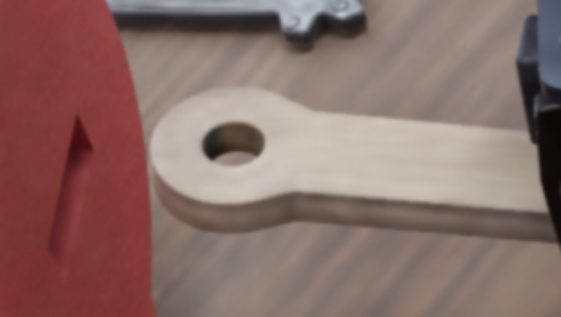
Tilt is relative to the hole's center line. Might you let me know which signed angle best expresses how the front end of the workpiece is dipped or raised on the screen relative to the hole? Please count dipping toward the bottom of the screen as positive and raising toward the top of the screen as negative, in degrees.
-9°
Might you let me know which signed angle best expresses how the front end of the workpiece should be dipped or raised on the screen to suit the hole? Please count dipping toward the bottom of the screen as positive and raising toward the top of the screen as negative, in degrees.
+9°
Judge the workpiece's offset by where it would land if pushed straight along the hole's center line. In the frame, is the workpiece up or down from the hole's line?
It's up from the line in the frame.
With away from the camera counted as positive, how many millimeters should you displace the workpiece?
3 mm
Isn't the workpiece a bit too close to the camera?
Yes
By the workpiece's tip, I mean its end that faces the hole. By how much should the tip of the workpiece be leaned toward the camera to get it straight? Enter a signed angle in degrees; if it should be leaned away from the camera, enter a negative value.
-6°
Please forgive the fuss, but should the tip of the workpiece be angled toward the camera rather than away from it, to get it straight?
No
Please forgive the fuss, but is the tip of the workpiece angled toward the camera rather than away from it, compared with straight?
Yes
